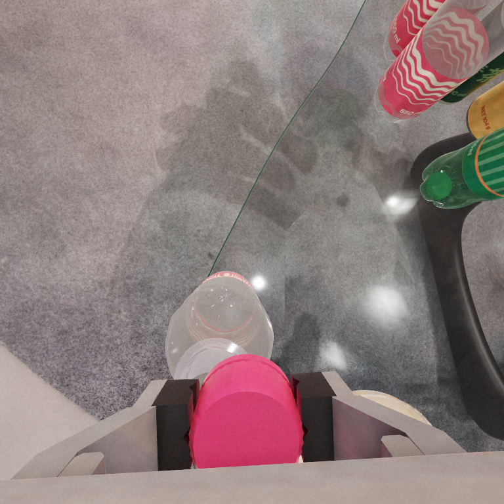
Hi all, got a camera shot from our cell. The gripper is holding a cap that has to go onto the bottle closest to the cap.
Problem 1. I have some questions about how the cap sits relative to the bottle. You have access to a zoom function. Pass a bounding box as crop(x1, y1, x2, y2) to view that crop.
crop(90, 234, 360, 504)
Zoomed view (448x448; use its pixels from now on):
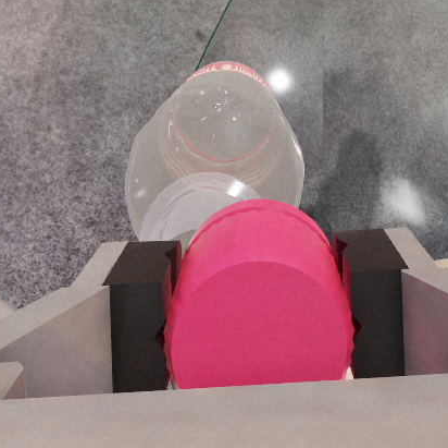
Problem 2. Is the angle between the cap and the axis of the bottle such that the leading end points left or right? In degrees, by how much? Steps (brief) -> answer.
Leading end at (258, 277)
10 mm back along its center line: (259, 309)
If it were straight, that would be at (261, 309)
The difference has a component of 2.7 px left
At about 5.7 px/mm, that's 2.7 / 5.7 = 0.5 mm
Its rear end leans asin(0.5 / 10) = 3° that way, so its leading end points right
Final answer: 3 degrees right
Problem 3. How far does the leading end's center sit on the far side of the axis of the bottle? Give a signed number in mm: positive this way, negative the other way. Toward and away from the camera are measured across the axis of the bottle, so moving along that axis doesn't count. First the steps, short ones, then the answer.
Leading end at (258, 277), bottle at (201, 280)
Gap along the axis ≈ 4.6 mm
Pushed straight on, it lands at (257, 264)
Its miss has a component of 15.4 px to the near side
Scale that way ≈ 4.84 px/mm
Offset = 15.4 / 4.84 = 3.2 mm
Final answer: -3.2
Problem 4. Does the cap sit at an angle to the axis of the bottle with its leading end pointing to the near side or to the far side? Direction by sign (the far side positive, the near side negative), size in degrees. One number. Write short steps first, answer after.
If it were straight, the cap would be seen about 30° from end-on
It's seen about 30° from end-on
Its rear end leans 30 - 30 = 0°
Final answer: 0
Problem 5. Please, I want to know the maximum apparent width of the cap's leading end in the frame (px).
158
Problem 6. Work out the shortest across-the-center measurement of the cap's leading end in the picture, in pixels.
154
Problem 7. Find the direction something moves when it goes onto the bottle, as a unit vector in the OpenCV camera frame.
[-0.07, 0.01, 1.00]
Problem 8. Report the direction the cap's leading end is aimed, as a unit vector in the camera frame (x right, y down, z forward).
[-0.03, 0.00, 1.00]
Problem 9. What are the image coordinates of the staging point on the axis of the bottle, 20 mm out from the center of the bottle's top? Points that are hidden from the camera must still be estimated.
(191, 352)
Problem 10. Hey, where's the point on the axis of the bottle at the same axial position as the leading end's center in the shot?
(199, 294)
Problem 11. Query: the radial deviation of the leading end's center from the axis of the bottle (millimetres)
12.0
